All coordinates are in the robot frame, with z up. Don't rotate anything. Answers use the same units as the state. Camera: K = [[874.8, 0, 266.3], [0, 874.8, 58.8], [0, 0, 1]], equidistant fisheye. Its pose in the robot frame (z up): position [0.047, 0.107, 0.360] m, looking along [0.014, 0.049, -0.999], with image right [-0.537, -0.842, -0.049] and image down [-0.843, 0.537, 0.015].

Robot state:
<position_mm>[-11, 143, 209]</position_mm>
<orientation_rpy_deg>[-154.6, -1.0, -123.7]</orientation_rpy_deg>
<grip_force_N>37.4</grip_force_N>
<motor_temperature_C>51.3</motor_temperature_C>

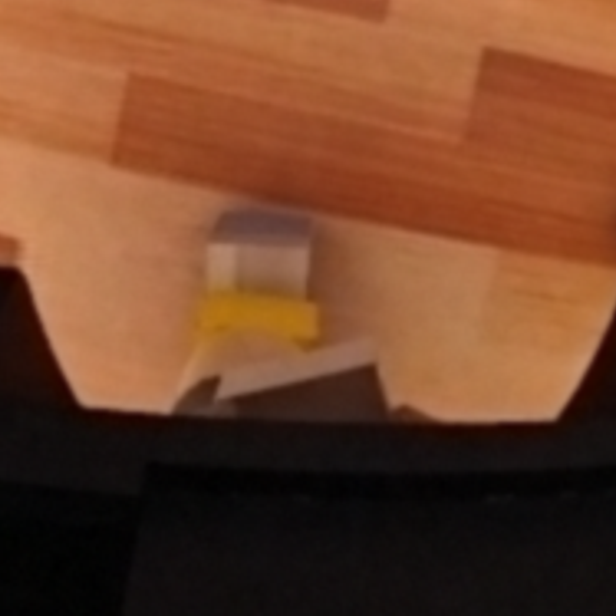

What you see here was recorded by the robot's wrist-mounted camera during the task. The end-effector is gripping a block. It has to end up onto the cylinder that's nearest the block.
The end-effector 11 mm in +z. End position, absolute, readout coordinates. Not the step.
[-11, 143, 220]
